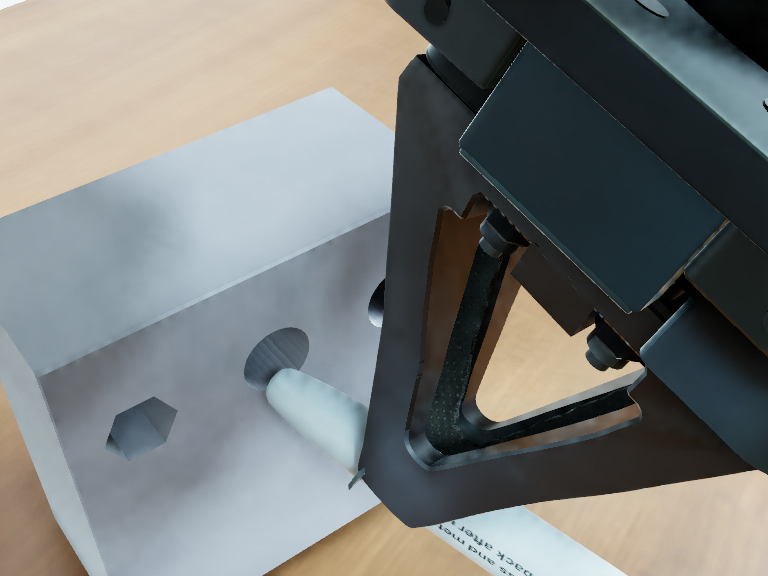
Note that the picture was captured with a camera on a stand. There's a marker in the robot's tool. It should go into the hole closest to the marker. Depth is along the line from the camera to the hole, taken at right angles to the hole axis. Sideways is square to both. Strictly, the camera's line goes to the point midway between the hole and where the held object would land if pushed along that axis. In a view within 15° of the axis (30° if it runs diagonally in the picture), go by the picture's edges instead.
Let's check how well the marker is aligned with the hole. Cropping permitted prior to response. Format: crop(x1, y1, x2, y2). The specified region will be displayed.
crop(200, 270, 390, 460)
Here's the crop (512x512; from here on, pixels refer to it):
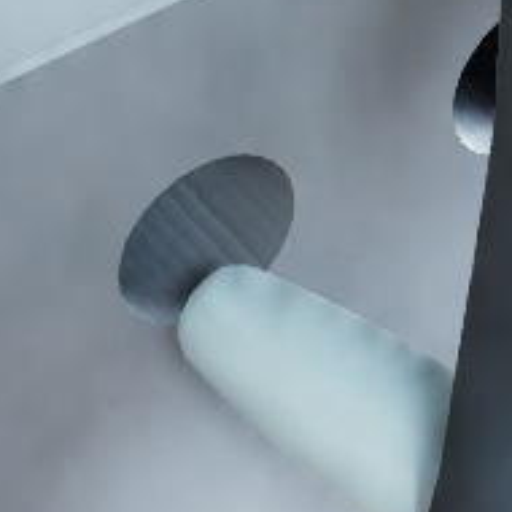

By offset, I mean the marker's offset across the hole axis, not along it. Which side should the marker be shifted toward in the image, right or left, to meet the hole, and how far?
Right, 3 mm

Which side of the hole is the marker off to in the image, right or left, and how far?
Left, 3 mm

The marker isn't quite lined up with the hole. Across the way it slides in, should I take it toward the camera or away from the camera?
toward

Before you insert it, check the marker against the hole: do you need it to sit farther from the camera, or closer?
Closer

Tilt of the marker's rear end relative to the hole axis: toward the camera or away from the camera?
away

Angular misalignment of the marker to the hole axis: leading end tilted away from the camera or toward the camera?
toward

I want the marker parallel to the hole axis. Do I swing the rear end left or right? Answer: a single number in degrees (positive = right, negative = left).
-12

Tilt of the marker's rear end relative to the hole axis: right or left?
right

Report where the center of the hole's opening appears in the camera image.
(208, 240)

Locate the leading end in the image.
(203, 302)

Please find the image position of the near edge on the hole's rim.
(163, 190)

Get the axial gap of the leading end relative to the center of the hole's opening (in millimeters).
3 mm

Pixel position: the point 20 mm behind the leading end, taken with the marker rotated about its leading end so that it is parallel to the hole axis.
(360, 475)

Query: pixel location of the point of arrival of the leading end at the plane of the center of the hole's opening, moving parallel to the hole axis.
(183, 280)
